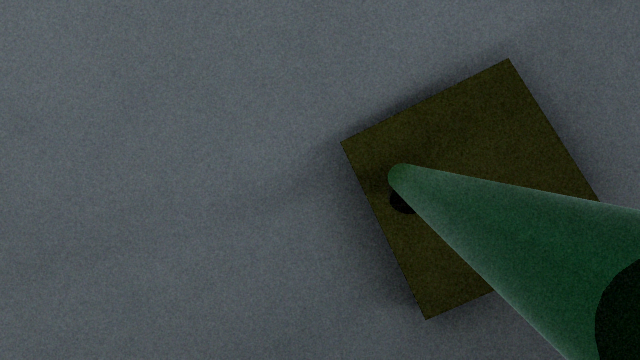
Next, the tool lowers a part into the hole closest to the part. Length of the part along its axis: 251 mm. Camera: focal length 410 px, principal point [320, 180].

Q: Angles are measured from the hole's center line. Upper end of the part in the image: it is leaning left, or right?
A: right

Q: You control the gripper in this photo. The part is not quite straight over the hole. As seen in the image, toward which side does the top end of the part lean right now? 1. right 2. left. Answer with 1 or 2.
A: 1

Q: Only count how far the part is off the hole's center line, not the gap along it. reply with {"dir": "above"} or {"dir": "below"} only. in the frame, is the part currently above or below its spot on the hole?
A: {"dir": "above"}

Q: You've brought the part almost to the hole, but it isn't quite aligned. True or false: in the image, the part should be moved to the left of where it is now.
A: False

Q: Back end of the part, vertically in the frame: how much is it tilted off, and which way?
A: 14°, down
